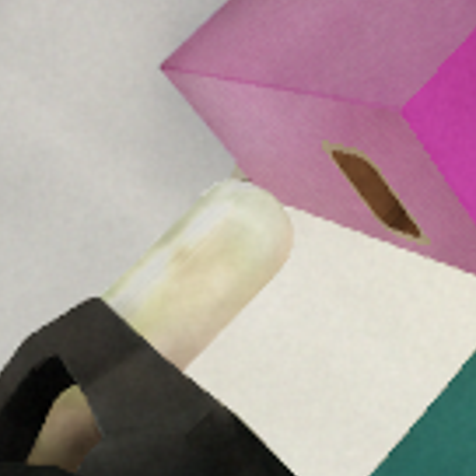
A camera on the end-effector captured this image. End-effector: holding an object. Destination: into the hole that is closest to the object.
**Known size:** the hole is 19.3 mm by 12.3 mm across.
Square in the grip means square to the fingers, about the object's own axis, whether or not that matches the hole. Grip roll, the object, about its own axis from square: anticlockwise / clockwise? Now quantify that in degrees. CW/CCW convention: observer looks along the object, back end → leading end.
clockwise, 7.2°
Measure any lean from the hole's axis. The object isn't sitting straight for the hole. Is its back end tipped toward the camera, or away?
Toward
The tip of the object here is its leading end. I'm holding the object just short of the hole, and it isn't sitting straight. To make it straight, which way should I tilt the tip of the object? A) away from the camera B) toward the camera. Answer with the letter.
B
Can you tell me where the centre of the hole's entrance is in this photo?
(376,194)
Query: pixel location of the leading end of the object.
(272,202)
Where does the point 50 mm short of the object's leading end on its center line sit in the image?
(48,425)
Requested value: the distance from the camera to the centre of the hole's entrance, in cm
16.5 cm
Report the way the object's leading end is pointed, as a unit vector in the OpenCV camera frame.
[0.68, -0.65, 0.32]
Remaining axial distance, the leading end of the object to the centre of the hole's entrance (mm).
13.0 mm
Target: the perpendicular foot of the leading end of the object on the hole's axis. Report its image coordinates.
(324,251)
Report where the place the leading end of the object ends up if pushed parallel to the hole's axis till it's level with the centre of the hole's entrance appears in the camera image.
(325,146)
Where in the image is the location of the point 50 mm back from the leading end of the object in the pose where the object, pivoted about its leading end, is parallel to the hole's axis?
(52,428)
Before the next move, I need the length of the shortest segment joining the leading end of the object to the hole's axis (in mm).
11.5 mm
